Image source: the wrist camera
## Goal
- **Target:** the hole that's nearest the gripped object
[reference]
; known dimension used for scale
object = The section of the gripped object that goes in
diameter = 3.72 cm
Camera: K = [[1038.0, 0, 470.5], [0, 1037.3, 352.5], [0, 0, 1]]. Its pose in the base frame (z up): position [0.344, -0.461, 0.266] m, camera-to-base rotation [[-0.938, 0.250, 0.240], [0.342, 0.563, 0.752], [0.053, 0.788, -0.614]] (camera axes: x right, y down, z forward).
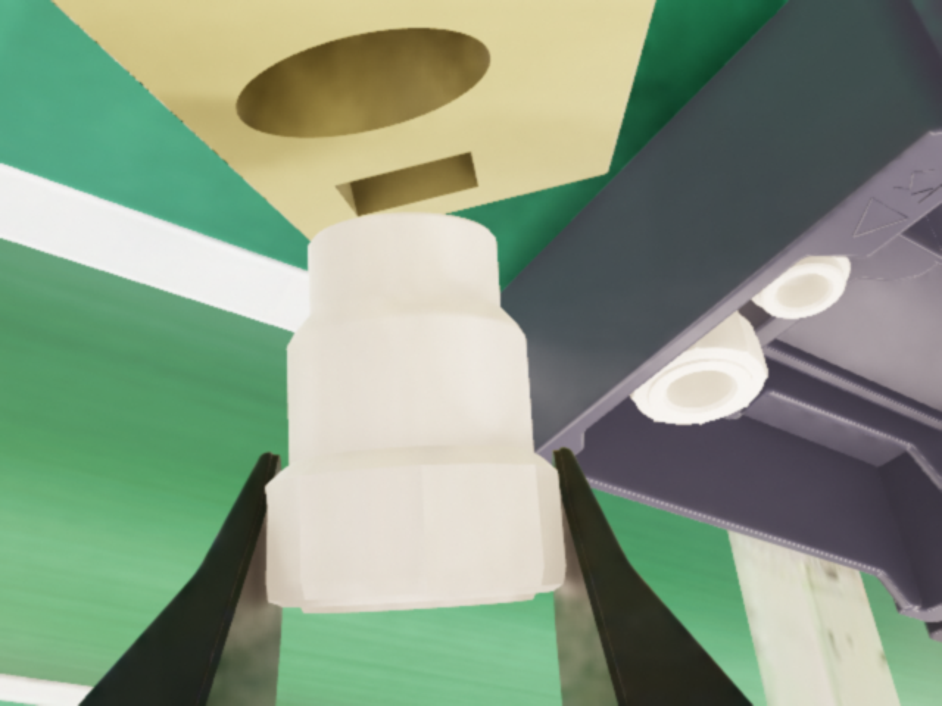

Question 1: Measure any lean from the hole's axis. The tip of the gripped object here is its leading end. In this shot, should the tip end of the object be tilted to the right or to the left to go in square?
It should be tilted to the left.
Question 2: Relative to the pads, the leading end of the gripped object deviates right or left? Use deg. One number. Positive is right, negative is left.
-2.2
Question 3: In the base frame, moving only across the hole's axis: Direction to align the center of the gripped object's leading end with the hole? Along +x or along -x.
-x
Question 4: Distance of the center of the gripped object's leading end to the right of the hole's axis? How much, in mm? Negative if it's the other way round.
0.1
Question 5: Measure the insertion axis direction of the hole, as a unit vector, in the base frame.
[0.00, -0.55, -0.84]
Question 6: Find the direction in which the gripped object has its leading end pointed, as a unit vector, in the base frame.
[-0.14, -0.41, -0.90]
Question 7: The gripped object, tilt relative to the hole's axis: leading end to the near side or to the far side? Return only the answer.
far side
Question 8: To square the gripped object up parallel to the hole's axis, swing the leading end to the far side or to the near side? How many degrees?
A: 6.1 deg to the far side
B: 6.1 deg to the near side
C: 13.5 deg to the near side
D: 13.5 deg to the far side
B
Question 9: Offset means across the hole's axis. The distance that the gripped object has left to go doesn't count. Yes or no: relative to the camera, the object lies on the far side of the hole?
Yes
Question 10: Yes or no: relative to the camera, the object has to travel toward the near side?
Yes
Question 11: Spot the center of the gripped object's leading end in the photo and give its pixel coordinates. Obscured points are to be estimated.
(402, 243)
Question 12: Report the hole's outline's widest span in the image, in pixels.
259
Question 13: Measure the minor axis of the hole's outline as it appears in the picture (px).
96
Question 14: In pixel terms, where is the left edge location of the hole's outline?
(238, 116)
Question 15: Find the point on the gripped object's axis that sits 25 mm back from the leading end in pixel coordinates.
(409, 397)
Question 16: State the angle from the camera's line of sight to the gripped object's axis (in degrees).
71.7
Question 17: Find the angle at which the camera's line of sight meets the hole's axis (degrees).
69.1
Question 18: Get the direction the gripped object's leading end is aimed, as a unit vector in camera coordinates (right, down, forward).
[-0.06, -0.98, 0.21]
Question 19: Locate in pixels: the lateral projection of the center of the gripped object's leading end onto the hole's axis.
(397, 225)
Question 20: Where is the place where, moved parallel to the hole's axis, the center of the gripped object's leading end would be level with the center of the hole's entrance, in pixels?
(372, 116)
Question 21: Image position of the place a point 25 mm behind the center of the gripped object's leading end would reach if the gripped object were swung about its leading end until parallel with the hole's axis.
(438, 395)
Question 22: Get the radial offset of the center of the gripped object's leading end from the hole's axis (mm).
12.8
